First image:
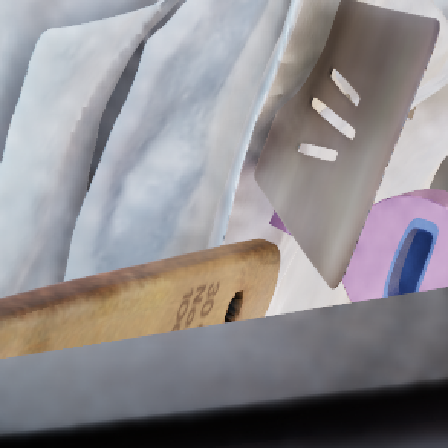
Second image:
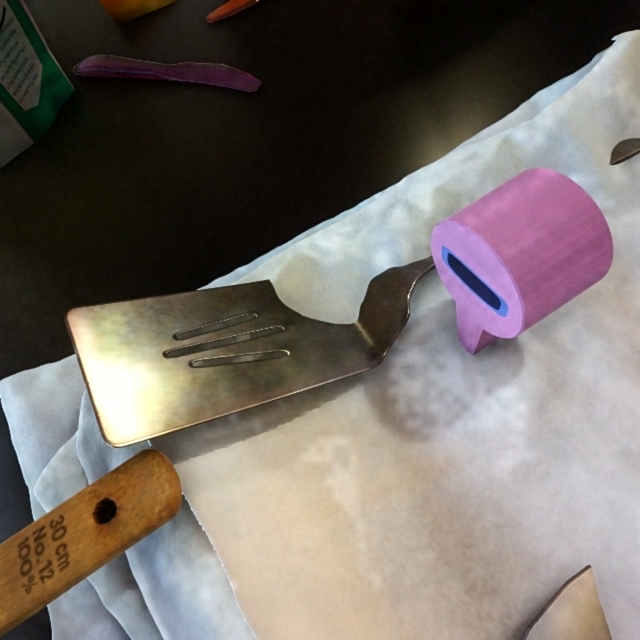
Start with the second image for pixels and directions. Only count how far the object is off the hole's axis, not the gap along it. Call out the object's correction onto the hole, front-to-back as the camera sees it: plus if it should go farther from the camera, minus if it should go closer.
-10 mm

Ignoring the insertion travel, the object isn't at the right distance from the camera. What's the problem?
It's too far from the camera.

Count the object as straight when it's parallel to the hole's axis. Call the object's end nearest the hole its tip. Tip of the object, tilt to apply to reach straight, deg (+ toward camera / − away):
-2°
